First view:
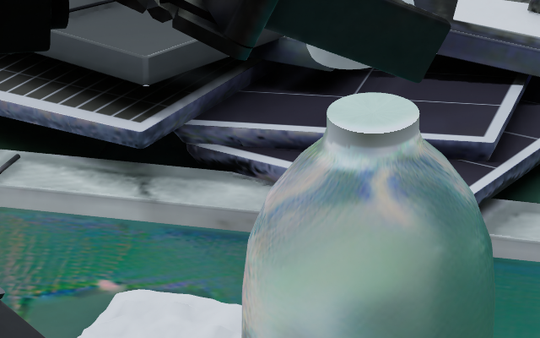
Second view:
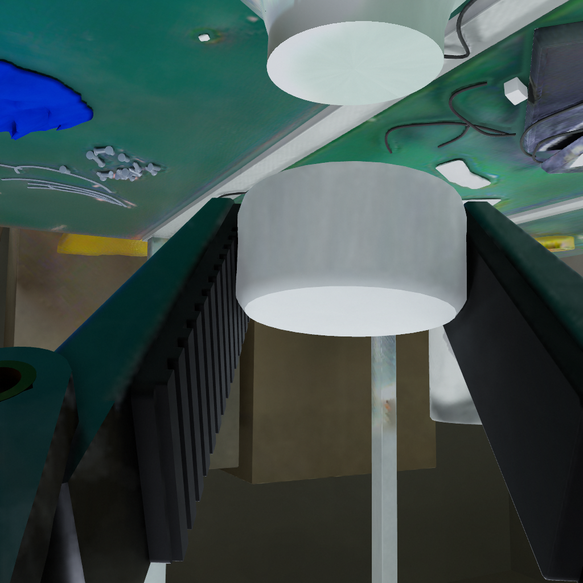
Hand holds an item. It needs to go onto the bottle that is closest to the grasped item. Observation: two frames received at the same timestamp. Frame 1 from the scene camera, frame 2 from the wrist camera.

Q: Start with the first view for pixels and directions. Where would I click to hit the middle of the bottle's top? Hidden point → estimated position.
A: (373, 112)

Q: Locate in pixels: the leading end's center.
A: (363, 41)

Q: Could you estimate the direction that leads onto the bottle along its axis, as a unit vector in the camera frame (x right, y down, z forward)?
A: [0.02, 0.88, 0.47]

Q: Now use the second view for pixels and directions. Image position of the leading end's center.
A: (350, 212)

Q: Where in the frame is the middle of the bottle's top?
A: (354, 69)

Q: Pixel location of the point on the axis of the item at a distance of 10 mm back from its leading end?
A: (349, 272)

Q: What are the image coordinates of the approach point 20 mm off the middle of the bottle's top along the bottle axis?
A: (354, 182)

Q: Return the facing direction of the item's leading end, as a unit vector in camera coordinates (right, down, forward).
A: [0.04, -0.96, 0.27]

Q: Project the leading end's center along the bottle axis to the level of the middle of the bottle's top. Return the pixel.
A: (349, 58)

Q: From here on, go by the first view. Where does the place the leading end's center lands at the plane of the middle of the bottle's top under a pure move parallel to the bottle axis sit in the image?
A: (363, 115)

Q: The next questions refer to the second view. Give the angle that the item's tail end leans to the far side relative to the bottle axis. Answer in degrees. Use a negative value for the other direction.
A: -9

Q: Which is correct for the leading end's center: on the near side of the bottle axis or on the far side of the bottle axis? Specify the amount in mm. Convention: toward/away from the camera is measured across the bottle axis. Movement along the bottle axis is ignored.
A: 3.7 mm to the near side

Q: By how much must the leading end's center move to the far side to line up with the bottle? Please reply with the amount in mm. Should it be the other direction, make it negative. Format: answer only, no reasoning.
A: +3.7

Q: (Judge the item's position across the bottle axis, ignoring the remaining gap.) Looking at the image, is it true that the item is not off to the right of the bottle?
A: Yes
